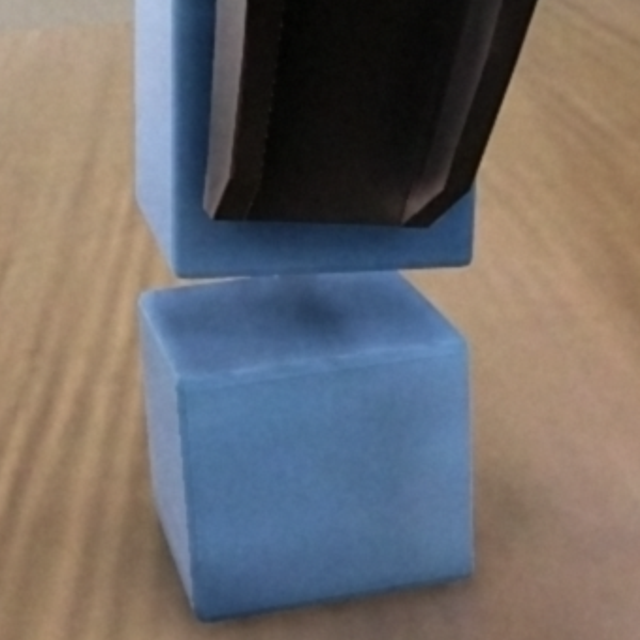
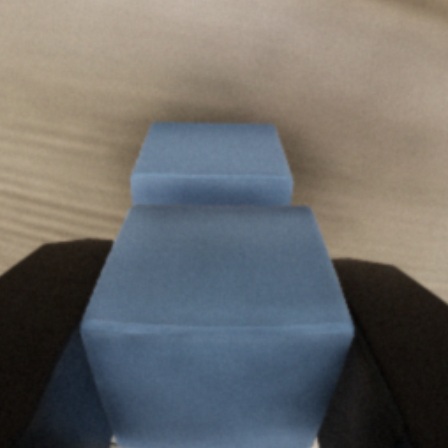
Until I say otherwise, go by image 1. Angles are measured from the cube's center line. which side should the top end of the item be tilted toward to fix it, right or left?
left
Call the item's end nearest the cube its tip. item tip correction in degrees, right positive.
5
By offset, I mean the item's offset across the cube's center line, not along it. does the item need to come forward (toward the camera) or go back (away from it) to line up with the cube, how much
back, 2.0 mm
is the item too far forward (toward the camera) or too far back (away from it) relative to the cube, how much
too far forward, 2.0 mm
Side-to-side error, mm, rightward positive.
0.7 mm
